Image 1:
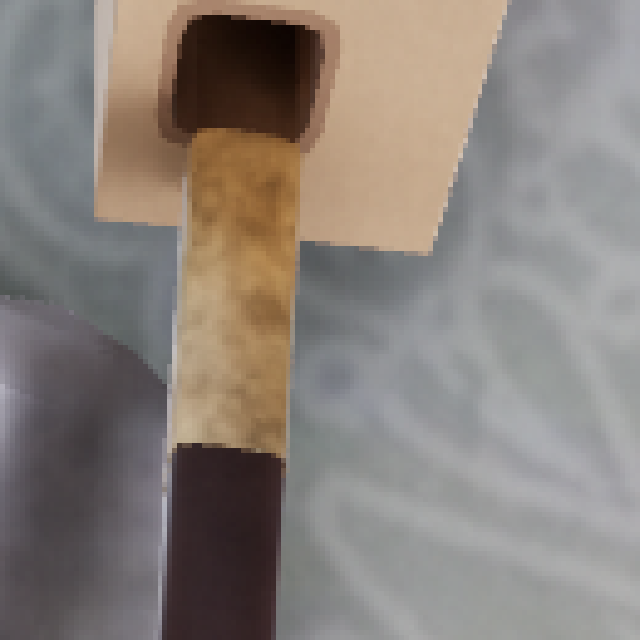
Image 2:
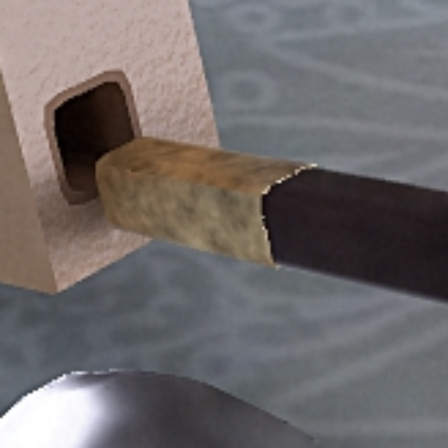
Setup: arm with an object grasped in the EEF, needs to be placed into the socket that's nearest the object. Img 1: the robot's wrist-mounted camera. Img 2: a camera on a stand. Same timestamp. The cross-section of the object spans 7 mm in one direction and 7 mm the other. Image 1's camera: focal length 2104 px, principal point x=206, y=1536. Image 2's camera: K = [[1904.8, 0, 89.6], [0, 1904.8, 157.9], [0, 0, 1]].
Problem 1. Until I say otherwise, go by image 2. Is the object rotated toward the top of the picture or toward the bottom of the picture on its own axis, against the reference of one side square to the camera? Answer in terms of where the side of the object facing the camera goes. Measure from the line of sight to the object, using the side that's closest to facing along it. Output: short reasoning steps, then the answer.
Across its leading end, its midline runs from x=114, y=144 to x=133, y=217
Square to the camera, that would run from x=131, y=142 to x=115, y=220
So it's rolled about 32° toward the bottom of the picture
So: Down

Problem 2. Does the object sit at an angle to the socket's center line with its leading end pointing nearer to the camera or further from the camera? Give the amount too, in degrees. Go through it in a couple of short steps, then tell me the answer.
Leading end at x=123, y=181
30 mm back along its center line: x=370, y=231
If it were straight, that would be at x=384, y=220
The difference has a component of 11.1 px nearer to the camera
At about 8.71 px/mm, that's 11.1 / 8.71 = 1.3 mm
Its rear end leans asin(1.3 / 30) = 2° that way, so its leading end points further from the camera
So: 2° further

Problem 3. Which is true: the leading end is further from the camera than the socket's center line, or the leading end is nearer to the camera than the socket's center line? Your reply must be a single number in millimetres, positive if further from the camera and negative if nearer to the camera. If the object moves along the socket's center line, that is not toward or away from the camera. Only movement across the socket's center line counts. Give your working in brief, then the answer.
Image 2: leading end at x=123, y=181, socket at x=95, y=137
Image 1: leading end at x=242, y=165, socket at x=246, y=81
Let g be the gap along the axis, d the offset away from image 2's camera, and s the offset downward in image 2
s ≈ 3.5 mm
In image 2 it looks 2.9 mm out along the axis: 0.65 g + 0.76 d - 0.01 s = 2.9
In image 1 it looks -0.2 mm across the axis (right is positive): 0.8 d - 0.6 s = -0.2
Solving: g = 1.7 mm, d = 2.4 mm
So: 2.4

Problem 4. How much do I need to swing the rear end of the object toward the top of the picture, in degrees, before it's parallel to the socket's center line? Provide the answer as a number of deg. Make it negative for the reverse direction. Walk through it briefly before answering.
Leading end at x=123, y=181
30 mm back along its center line: x=370, y=231
If it were straight, that would be at x=384, y=220
The difference has a component of 13.0 px toward the bottom of the picture
At about 13.22 px/mm, that's 13.0 / 13.22 = 1.0 mm
Its rear end leans asin(1.0 / 30) = 2° that way, so its leading end points toward the top of the picture
So: 2

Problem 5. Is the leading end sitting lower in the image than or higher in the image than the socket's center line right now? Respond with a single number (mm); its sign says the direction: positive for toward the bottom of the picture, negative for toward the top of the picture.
3.5
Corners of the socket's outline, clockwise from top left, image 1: x=184, y=9, x=330, y=27, x=304, y=148, x=167, y=132
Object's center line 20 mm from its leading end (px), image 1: x=225, y=456
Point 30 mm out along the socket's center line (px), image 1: x=248, y=533
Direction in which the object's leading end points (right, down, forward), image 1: [0.05, -0.98, 0.18]
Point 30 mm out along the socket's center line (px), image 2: x=352, y=169
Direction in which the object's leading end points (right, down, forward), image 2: [-0.61, -0.12, 0.79]
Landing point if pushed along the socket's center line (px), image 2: x=110, y=179
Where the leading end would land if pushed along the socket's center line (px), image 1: x=242, y=140
